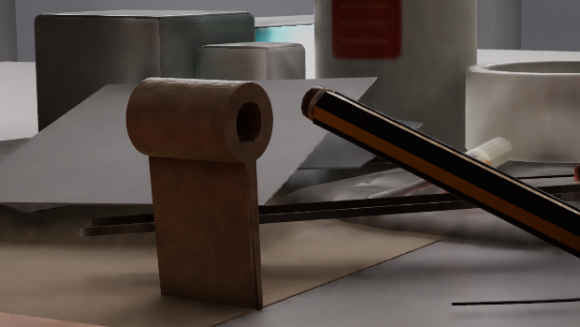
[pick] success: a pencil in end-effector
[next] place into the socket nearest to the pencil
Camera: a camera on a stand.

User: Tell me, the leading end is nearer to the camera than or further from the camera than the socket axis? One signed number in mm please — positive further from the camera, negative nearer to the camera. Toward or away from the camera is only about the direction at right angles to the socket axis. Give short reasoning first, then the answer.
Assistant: Leading end at [309, 99], socket at [248, 122]
Gap along the axis ≈ 13.2 mm
Pushed straight in, it lands at [252, 96]
Its miss has a component of 2.1 px further from the camera
Scale that way ≈ 3.21 px/mm
Offset = 2.1 / 3.21 = 0.7 mm
So: 0.7

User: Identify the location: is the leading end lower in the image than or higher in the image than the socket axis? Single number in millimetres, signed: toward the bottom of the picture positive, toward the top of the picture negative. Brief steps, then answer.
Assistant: Leading end at [309, 99], socket at [248, 122]
Gap along the axis ≈ 13.2 mm
Pushed straight in, it lands at [252, 96]
Its miss has a component of 26.3 px toward the top of the picture
Scale that way ≈ 5.29 px/mm
Offset = 26.3 / 5.29 = 5.0 mm
So: -5.0

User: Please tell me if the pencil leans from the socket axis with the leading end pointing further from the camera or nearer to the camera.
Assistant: further

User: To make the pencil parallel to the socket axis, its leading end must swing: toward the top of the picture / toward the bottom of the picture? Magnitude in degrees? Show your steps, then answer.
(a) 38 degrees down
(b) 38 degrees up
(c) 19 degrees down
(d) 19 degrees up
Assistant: Leading end at [309, 99]
50 mm back along its center line: [531, 209]
If it were straight, that would be at [557, 111]
The difference has a component of 99.5 px toward the bottom of the picture
At about 6.09 px/mm, that's 99.5 / 6.09 = 16.3 mm
Its tail end leans asin(16.3 / 50) = 19° that way, so its leading end points toward the top of the picture
So: c
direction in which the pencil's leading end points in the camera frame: [-0.70, -0.40, 0.60]
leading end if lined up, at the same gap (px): [305, 126]
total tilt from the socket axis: 19 degrees
